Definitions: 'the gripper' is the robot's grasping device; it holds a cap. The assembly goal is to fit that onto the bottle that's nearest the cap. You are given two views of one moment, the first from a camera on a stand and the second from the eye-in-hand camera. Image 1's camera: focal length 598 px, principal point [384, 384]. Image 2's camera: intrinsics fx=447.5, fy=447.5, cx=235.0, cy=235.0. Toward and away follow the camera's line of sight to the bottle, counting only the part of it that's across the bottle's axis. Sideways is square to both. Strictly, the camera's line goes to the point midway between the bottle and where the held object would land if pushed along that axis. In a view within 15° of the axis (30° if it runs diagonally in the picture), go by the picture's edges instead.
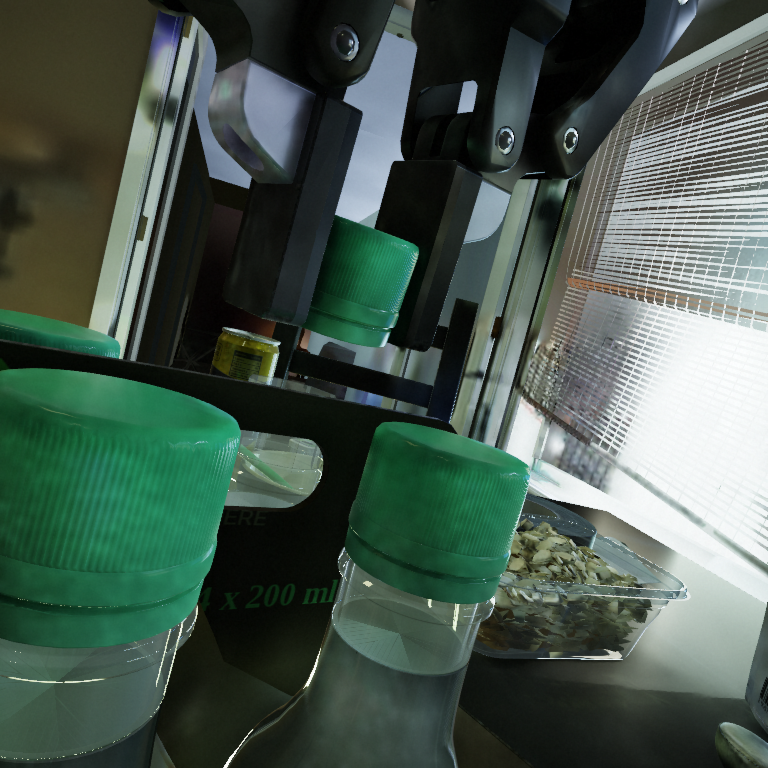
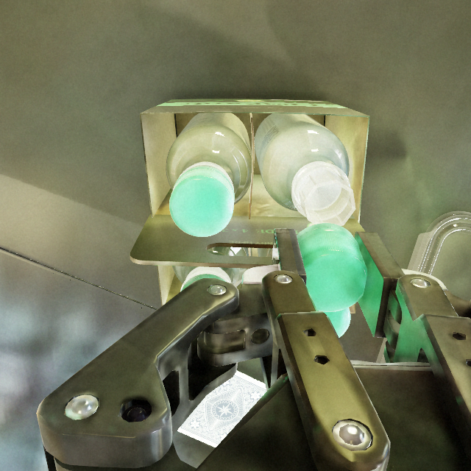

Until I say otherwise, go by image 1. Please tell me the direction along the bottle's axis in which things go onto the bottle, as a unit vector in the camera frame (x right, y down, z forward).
[-0.26, 0.96, 0.08]

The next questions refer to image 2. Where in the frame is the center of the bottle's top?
[330, 205]

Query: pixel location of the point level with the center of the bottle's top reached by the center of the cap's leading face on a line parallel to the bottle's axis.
[315, 237]

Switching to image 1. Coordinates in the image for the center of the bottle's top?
[293, 386]

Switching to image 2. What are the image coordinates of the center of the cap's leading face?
[322, 252]

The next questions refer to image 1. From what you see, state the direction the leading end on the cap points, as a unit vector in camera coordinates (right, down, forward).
[-0.33, 0.92, 0.22]

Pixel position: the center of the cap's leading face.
[326, 324]

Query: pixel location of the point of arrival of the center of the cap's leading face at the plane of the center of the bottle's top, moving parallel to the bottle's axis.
[306, 398]

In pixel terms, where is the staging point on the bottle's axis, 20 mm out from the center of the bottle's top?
[316, 300]

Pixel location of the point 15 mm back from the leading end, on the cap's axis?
[350, 252]

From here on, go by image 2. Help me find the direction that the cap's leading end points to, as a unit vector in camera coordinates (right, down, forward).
[0.03, -0.50, 0.87]

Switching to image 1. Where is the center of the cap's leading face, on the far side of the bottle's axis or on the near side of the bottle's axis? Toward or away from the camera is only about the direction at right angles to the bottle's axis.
Near side

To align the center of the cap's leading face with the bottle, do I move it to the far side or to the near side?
Far side

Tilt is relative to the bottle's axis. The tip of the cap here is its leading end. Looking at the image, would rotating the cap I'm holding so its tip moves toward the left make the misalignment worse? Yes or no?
Yes

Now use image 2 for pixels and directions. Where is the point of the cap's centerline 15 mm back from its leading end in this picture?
[328, 274]

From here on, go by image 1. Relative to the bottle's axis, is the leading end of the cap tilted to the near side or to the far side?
Far side

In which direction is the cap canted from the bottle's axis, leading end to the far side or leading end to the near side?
Far side
